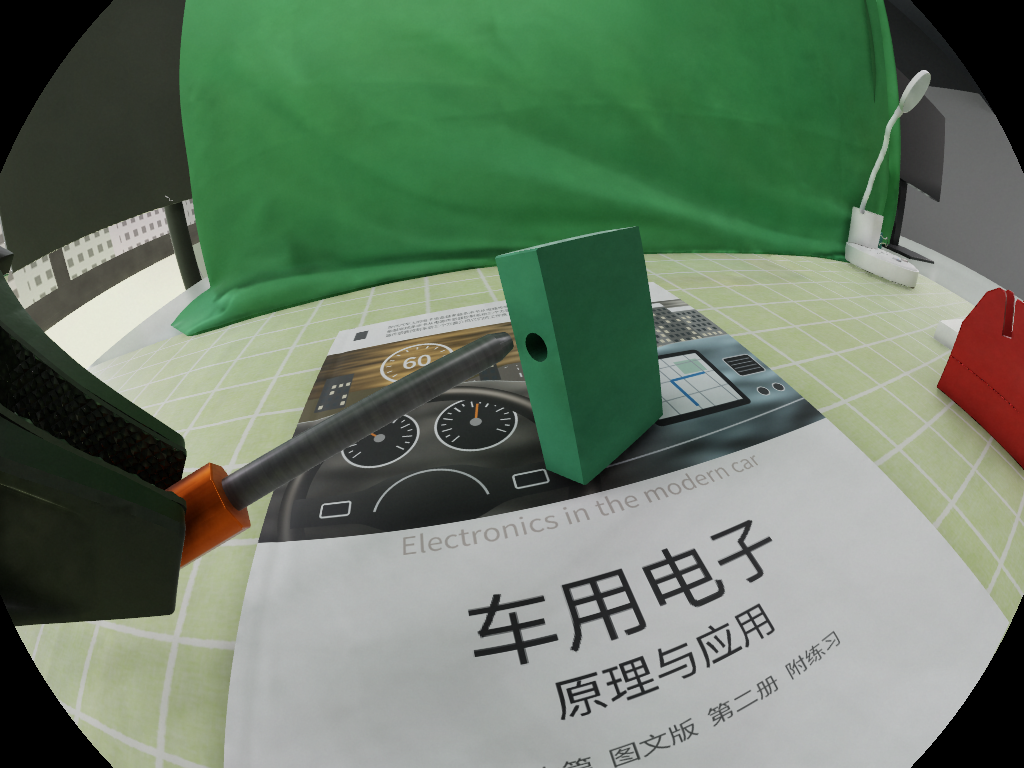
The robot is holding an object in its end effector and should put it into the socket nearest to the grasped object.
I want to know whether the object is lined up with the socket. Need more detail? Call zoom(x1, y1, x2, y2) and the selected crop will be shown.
zoom(330, 260, 580, 510)
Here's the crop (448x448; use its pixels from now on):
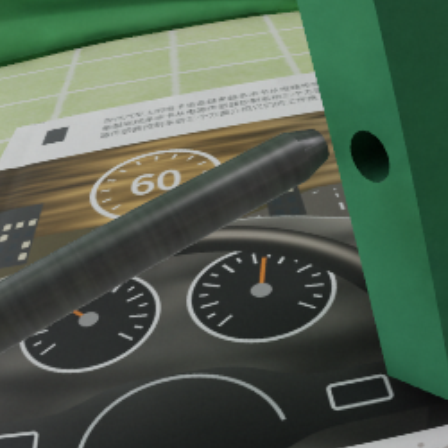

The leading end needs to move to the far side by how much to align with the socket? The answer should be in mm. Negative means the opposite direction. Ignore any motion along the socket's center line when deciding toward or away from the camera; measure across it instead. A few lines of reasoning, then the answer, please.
Leading end at [317, 145], socket at [369, 156]
Gap along the axis ≈ 7.0 mm
Pushed straight in, it lands at [361, 125]
Its miss has a component of 5.9 px to the near side
Scale that way ≈ 5.16 px/mm
Offset = 5.9 / 5.16 = 1.1 mm
Final answer: 1.1

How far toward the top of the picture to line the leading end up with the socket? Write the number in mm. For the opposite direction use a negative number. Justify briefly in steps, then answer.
Leading end at [317, 145], socket at [369, 156]
Gap along the axis ≈ 7.0 mm
Pushed straight in, it lands at [361, 125]
Its miss has a component of 32.0 px toward the top of the picture
Scale that way ≈ 8.3 px/mm
Offset = 32.0 / 8.3 = 3.9 mm
Final answer: -3.9

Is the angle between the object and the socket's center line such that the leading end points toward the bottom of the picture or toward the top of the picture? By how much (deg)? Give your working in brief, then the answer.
Leading end at [317, 145]
30 mm back along its center line: [81, 271]
If it were straight, that would be at [78, 257]
The difference has a component of 13.8 px toward the bottom of the picture
At about 10.47 px/mm, that's 13.8 / 10.47 = 1.3 mm
Its rear end leans asin(1.3 / 30) = 2° that way, so its leading end points toward the top of the picture
Final answer: up, 2°

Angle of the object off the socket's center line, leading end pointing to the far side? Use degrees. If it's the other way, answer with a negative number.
-4

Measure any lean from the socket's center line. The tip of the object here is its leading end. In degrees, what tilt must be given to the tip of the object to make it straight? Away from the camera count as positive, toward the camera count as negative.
+4°

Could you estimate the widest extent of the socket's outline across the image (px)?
55 px

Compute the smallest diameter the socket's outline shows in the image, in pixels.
34 px

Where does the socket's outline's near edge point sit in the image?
[385, 149]

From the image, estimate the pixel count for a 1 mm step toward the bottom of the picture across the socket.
8.2

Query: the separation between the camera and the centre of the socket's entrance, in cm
8.3 cm

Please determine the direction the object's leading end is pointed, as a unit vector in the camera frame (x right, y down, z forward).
[0.76, -0.45, 0.47]

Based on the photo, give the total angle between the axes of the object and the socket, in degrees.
5°
